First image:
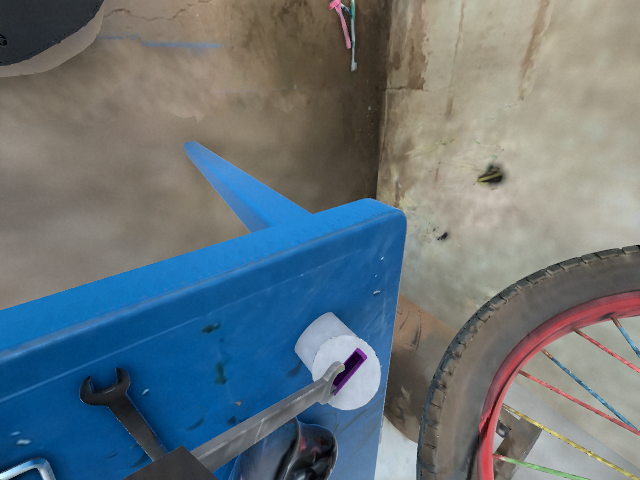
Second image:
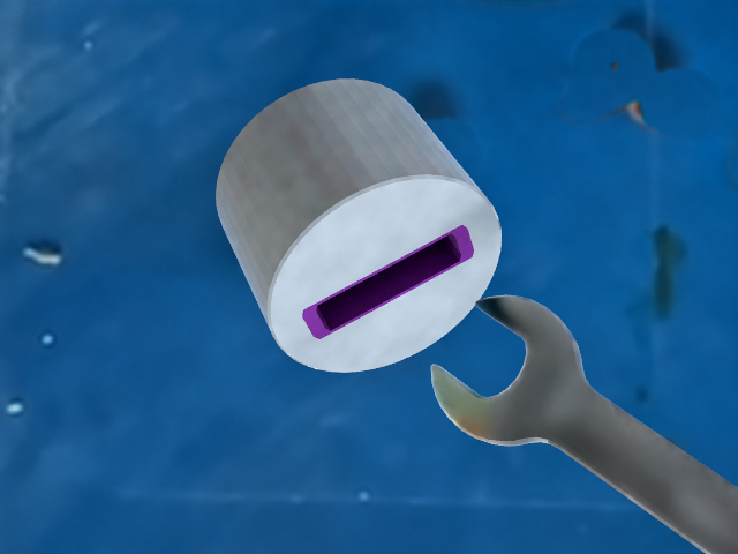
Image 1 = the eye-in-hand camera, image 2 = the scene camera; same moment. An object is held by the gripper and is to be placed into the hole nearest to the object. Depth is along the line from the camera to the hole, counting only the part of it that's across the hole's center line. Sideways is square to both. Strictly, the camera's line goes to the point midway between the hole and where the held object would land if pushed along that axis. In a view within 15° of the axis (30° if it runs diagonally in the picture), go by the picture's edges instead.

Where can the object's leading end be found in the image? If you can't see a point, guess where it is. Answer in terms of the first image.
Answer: x=338, y=377

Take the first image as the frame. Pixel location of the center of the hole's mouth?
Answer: x=346, y=371

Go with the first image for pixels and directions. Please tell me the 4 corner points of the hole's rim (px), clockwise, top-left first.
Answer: x=356, y=350, x=364, y=359, x=335, y=392, x=327, y=383

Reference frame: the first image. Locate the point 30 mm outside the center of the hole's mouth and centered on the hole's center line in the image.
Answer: x=347, y=376

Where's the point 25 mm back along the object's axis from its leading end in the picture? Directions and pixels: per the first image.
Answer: x=321, y=387

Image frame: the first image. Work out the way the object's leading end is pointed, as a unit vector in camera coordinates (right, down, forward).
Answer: [0.47, 0.15, 0.87]

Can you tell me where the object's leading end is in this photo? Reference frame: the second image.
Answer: x=455, y=334

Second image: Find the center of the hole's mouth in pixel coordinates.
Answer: x=389, y=283

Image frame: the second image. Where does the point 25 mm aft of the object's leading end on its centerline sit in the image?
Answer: x=562, y=409

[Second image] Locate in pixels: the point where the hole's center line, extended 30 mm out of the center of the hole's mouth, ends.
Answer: x=455, y=387

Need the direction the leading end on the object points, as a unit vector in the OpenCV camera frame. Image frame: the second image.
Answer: [-0.74, -0.52, 0.42]

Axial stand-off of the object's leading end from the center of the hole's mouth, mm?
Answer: 18 mm

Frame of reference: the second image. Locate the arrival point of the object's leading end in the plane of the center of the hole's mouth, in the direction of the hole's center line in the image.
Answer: x=417, y=277

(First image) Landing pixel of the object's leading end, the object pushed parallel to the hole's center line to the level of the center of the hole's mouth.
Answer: x=338, y=374

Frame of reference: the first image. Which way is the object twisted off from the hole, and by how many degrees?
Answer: Counterclockwise, 18°

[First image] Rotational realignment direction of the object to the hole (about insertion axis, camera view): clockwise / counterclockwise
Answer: clockwise

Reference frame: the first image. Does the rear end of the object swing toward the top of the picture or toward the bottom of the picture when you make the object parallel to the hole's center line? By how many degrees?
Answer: 7° up

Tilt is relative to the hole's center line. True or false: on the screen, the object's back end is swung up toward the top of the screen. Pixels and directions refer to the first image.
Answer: False

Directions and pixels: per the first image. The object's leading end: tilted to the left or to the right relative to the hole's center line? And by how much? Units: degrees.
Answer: 25° right

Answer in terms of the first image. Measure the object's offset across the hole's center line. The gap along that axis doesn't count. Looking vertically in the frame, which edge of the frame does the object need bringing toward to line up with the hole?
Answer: The top edge
